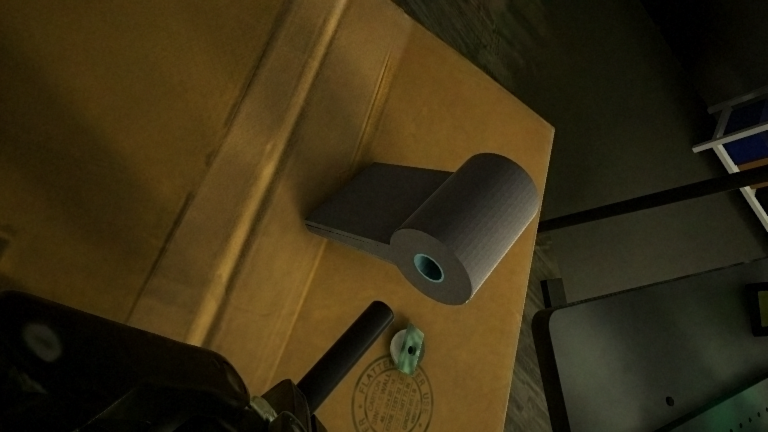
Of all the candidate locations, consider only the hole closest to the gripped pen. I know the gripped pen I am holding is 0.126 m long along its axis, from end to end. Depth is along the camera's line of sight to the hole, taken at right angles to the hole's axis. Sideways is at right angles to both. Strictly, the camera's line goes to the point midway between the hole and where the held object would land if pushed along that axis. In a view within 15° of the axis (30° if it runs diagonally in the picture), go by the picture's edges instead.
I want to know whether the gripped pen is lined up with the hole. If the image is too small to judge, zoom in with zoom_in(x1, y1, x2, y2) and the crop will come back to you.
zoom_in(310, 240, 500, 430)
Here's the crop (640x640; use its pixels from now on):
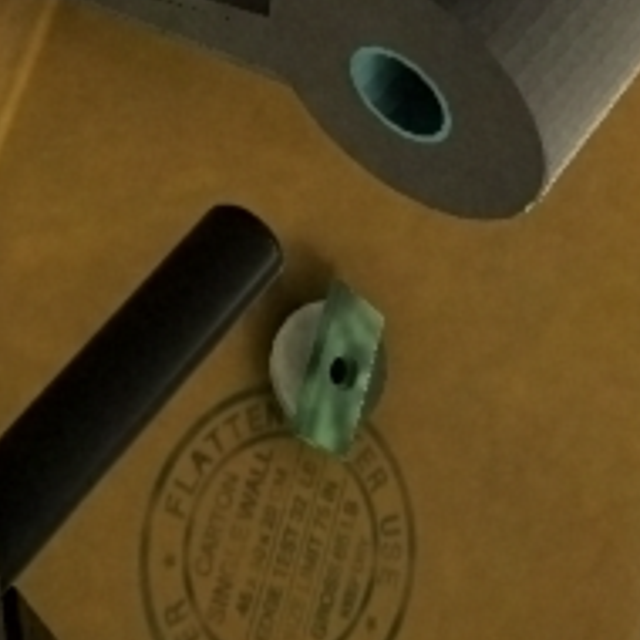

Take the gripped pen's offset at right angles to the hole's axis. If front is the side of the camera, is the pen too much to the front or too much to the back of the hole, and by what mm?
Too much to the back, 3.9 mm.

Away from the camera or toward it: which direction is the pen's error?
Away from the camera.

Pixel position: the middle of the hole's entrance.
(399, 95)

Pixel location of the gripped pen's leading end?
(253, 231)

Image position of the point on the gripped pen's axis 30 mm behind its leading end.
(74, 433)

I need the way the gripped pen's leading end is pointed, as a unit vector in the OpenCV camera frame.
[0.61, -0.58, 0.55]

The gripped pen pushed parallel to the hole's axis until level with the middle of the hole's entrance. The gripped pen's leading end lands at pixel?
(375, 96)

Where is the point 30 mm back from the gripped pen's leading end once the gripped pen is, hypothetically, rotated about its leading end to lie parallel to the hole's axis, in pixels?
(72, 432)
